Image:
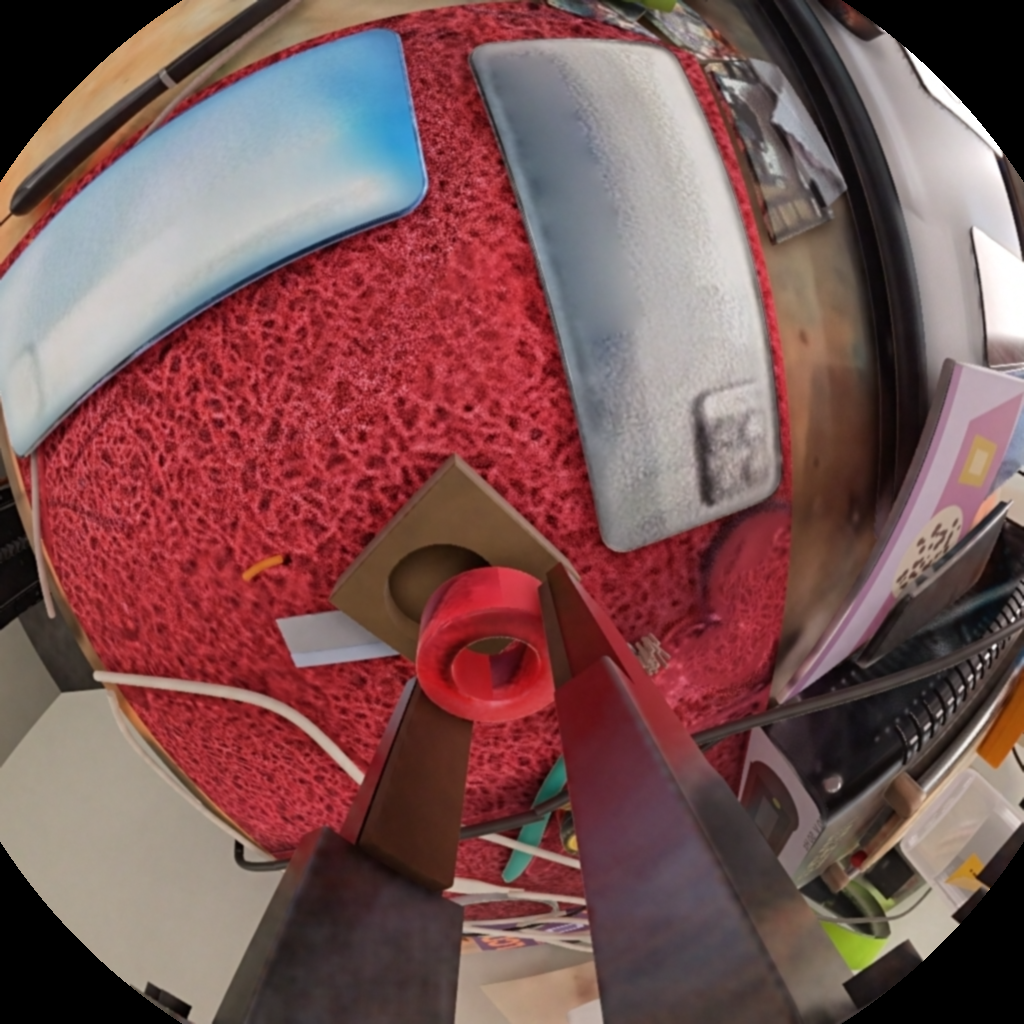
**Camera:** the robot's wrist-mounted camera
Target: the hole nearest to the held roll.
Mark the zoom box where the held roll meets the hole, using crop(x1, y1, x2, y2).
crop(260, 420, 620, 780)
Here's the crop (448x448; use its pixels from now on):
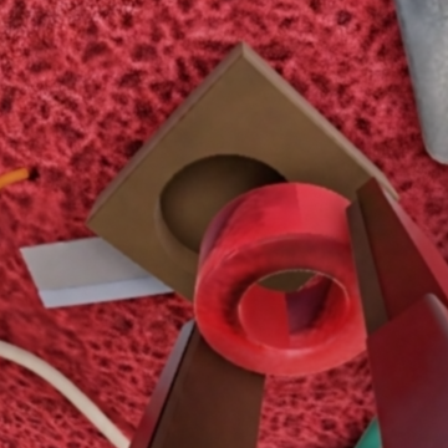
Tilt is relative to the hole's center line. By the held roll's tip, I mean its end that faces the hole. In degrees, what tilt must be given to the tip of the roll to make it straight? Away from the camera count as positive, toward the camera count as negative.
+4°
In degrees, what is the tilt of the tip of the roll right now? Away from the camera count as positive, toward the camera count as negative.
-4°
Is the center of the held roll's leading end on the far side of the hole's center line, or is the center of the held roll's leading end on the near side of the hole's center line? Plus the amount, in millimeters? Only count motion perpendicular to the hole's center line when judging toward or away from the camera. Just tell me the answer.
3.1 mm to the near side
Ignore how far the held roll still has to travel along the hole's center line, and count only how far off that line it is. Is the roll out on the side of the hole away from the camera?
No
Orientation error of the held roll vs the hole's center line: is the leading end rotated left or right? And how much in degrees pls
3 deg right
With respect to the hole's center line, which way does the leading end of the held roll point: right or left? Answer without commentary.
right
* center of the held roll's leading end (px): (288, 256)
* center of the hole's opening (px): (228, 222)
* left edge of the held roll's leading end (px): (201, 261)
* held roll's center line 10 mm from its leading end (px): (292, 293)
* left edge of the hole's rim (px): (155, 228)
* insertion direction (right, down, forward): [-0.15, -0.30, 0.94]
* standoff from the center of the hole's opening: 20.0 mm
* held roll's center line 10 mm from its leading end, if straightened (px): (294, 289)
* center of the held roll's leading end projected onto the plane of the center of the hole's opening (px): (277, 205)
